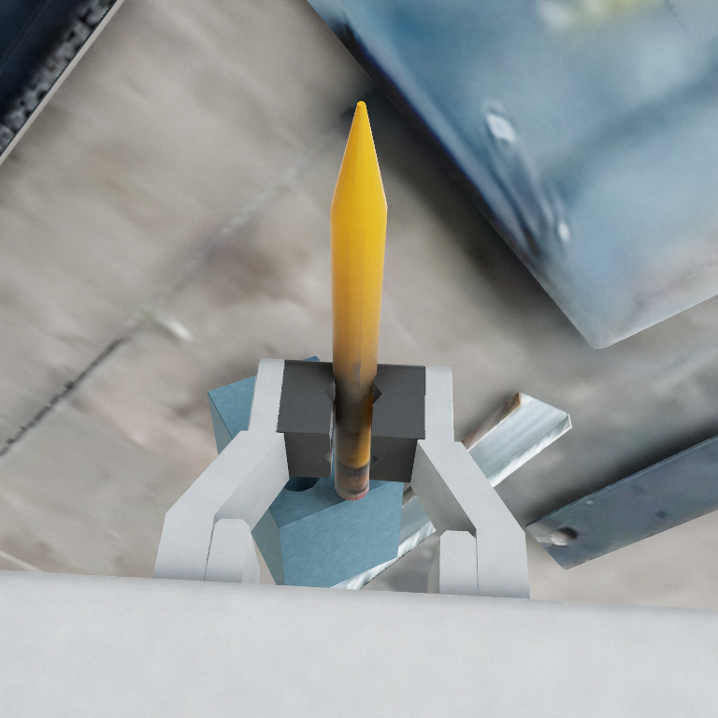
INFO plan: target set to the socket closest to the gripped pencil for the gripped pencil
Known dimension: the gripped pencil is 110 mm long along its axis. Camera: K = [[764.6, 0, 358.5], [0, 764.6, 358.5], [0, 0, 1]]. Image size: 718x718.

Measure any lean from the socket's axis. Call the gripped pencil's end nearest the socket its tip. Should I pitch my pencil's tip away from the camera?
No.

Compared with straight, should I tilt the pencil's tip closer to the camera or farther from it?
Closer to the camera.

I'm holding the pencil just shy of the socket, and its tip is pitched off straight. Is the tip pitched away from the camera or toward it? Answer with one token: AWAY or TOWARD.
AWAY

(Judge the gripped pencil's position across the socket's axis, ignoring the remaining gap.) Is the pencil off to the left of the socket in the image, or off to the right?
It's off to the right.

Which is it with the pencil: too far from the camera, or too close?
Too close to the camera, 7.7 mm.

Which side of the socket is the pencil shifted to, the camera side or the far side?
The camera side, 7.7 mm.

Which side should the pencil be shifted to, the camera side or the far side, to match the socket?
The far side, 7.7 mm.
